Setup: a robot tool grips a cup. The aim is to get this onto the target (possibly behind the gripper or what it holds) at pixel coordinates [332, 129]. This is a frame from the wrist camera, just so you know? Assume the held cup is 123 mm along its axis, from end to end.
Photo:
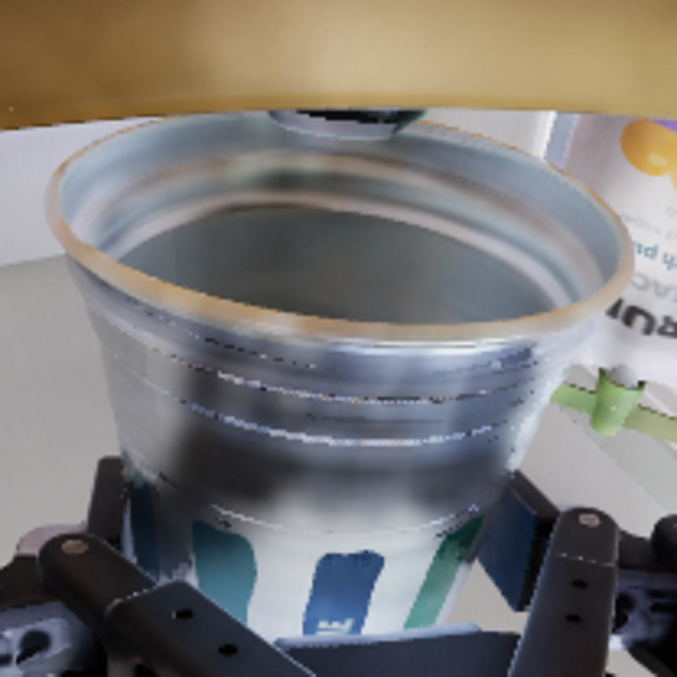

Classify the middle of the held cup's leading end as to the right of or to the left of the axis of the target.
Right
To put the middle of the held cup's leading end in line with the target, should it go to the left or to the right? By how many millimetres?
3 mm left
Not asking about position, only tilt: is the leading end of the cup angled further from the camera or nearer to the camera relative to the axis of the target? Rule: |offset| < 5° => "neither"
neither
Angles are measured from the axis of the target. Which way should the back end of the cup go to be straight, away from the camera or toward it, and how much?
Away from the camera, 2 degrees.
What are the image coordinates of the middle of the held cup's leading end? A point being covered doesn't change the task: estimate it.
(344, 176)
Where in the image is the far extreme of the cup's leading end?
(349, 107)
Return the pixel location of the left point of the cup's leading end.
(62, 156)
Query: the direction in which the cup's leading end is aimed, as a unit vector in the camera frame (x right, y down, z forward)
[-0.03, -0.83, -0.56]
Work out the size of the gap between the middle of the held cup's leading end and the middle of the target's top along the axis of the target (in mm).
7
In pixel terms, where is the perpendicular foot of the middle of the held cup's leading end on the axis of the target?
(328, 170)
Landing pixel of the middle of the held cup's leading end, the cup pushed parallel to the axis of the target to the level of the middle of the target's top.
(348, 134)
